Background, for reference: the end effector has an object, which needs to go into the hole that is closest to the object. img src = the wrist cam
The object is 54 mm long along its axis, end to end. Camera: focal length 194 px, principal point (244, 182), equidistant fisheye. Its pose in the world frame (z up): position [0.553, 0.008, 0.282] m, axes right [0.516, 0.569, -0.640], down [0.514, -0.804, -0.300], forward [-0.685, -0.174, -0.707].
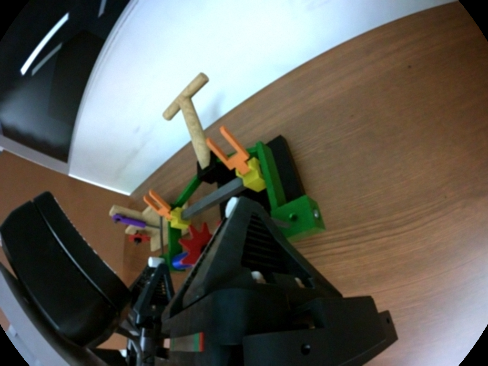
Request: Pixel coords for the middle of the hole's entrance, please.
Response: (293, 217)
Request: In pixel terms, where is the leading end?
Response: (290, 226)
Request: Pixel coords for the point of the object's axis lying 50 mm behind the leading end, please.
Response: (236, 209)
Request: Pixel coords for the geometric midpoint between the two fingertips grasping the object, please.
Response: (240, 209)
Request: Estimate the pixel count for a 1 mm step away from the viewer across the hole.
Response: 1.1
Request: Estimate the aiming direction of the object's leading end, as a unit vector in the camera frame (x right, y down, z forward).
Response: [0.84, 0.34, 0.42]
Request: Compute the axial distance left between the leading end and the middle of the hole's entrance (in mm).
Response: 3.9 mm
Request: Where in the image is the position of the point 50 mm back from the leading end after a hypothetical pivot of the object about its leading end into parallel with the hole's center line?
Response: (252, 215)
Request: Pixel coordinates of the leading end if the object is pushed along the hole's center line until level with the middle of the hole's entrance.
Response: (292, 226)
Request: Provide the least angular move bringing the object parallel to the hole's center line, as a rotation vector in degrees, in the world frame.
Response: [-8, 19, 0]
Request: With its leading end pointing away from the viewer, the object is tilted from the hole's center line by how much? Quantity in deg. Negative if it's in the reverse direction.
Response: -20.4
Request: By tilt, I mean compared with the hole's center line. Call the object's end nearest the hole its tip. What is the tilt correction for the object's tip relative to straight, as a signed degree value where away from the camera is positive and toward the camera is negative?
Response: +20.4°
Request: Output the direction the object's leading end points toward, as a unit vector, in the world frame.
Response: [0.32, 0.13, -0.94]
